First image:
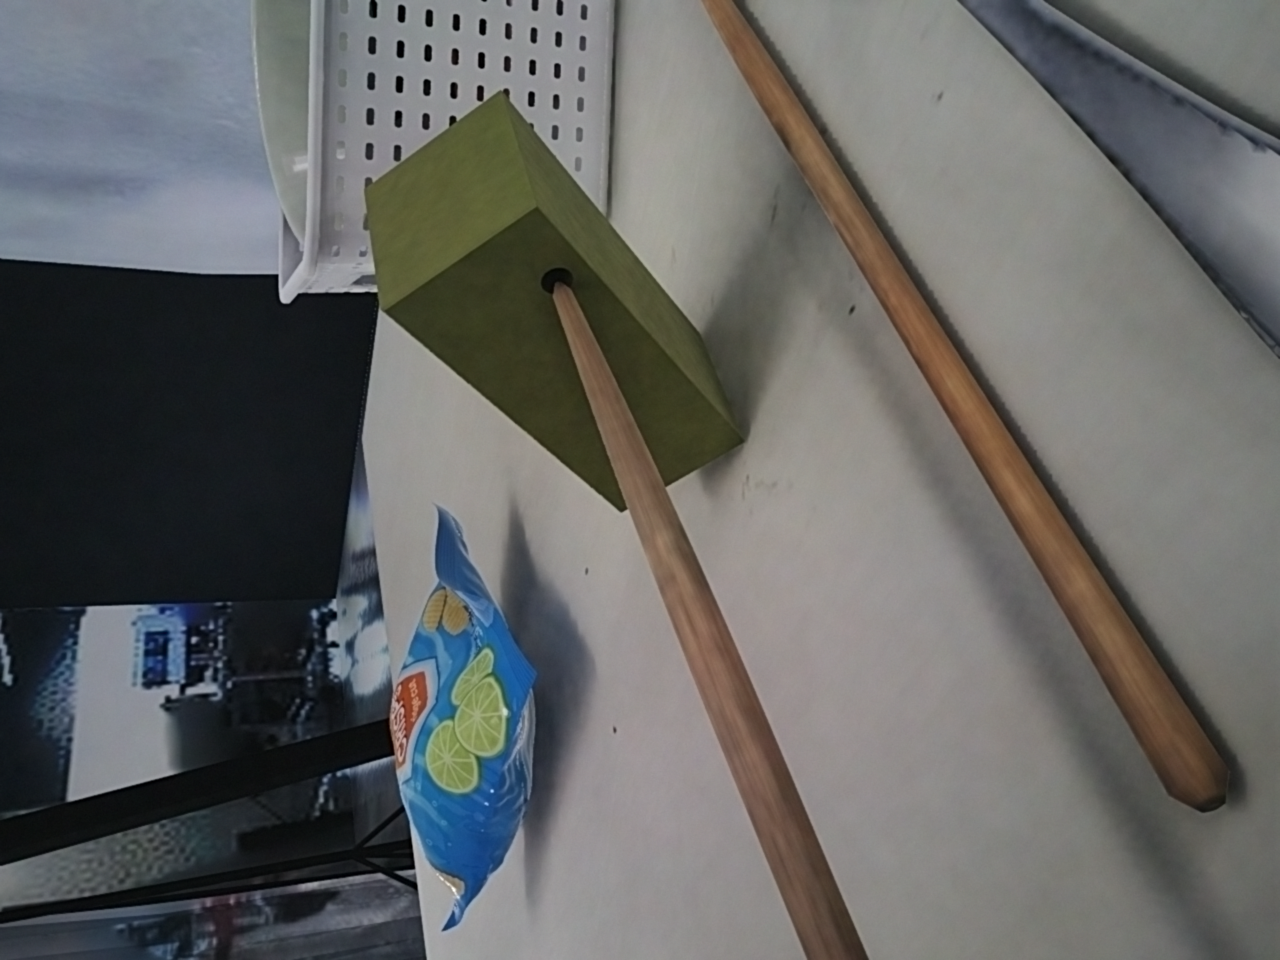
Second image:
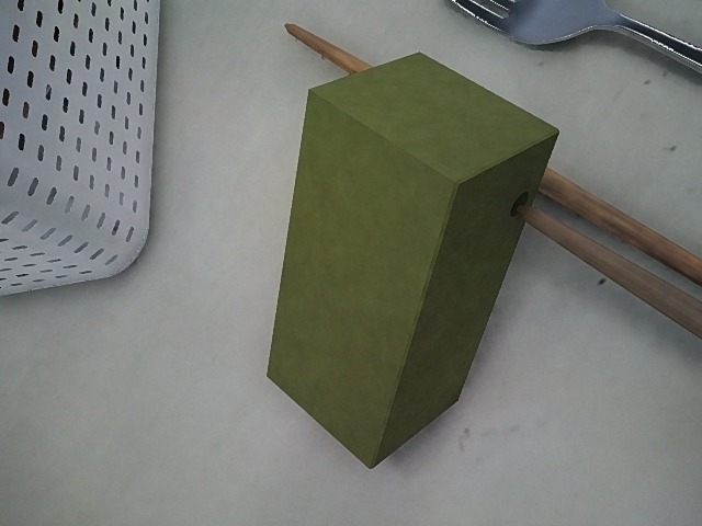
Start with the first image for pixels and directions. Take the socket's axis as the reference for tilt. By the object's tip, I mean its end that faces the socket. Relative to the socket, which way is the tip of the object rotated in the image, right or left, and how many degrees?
Left, 4 degrees

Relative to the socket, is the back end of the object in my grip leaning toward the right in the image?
Yes

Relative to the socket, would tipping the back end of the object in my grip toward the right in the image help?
No

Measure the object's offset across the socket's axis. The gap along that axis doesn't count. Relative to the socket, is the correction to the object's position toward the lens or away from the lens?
Toward the lens
